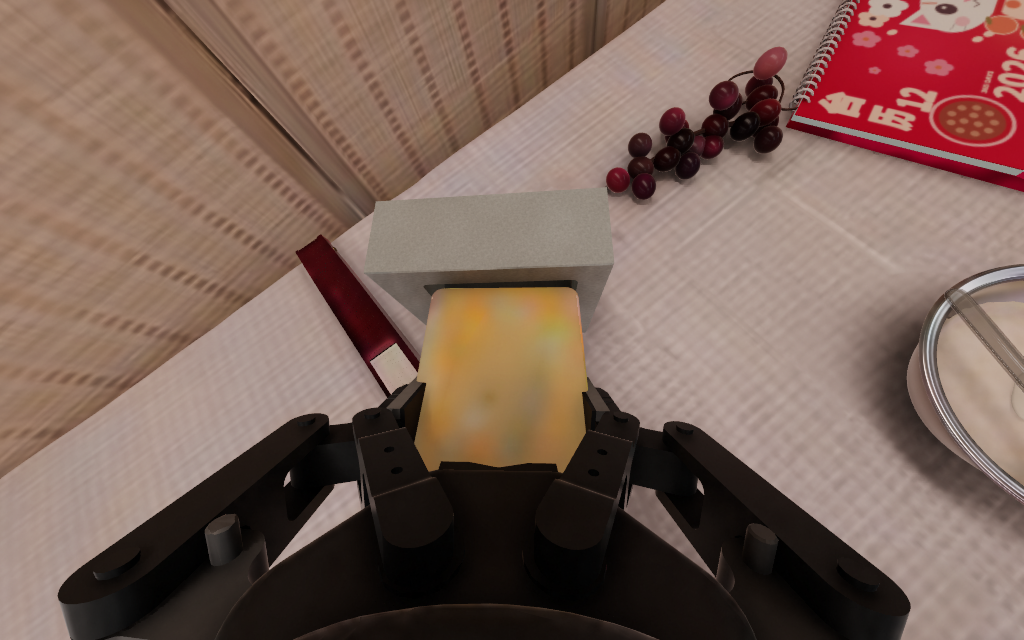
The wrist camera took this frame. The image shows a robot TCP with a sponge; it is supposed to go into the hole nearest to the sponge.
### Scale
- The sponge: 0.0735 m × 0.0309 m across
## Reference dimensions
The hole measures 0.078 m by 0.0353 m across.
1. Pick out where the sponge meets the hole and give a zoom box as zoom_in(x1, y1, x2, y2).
zoom_in(390, 210, 690, 510)
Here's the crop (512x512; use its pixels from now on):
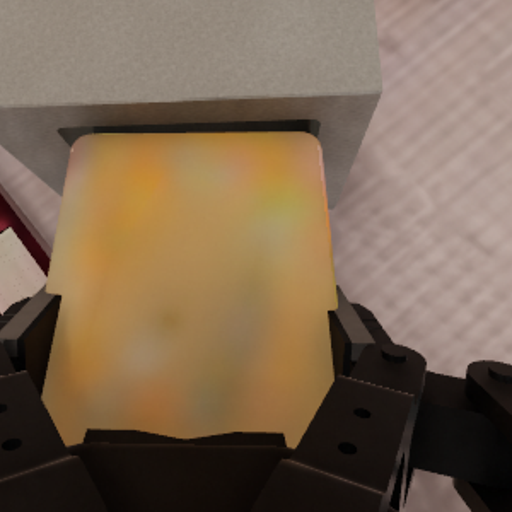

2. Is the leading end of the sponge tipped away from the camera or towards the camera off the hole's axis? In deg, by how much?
away, 12°

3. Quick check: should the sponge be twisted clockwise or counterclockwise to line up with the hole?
counterclockwise

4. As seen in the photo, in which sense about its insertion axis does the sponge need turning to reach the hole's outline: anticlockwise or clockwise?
anticlockwise

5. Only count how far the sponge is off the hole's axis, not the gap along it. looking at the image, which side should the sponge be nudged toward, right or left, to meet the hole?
left

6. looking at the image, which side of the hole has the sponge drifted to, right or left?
right

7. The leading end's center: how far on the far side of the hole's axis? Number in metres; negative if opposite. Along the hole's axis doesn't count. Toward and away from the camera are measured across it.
+0.0006
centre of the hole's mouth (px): [192, 147]
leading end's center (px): [198, 158]
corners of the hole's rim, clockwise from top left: [53, 127], [321, 118], [312, 163], [90, 169]
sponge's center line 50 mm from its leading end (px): [192, 311]
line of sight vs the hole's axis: 67°
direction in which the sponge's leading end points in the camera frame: [0.02, -0.86, 0.51]
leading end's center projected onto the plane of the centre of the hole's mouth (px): [198, 147]
